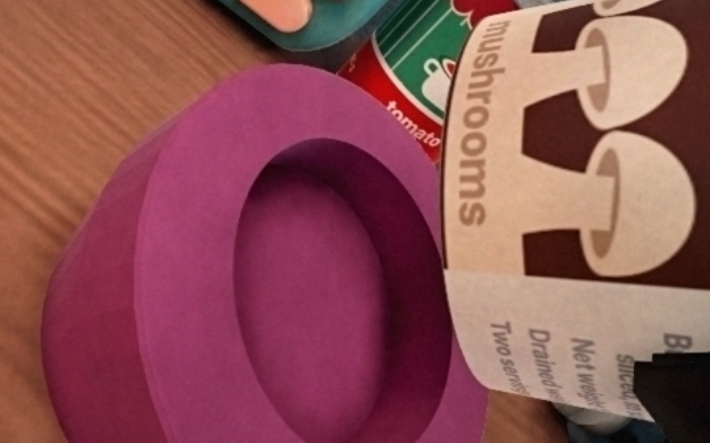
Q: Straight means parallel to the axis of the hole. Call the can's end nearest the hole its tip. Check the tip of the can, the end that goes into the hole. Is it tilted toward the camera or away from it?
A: Toward the camera

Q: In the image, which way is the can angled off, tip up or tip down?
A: Tip up

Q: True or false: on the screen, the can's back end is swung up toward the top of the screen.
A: False

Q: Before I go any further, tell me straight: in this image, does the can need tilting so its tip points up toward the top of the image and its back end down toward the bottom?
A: No

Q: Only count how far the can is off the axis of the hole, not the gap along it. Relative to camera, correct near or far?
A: Near

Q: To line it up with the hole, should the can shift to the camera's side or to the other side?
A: the camera's side

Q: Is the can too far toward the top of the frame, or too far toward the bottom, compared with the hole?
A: Too far toward the top

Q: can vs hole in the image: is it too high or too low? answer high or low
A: high
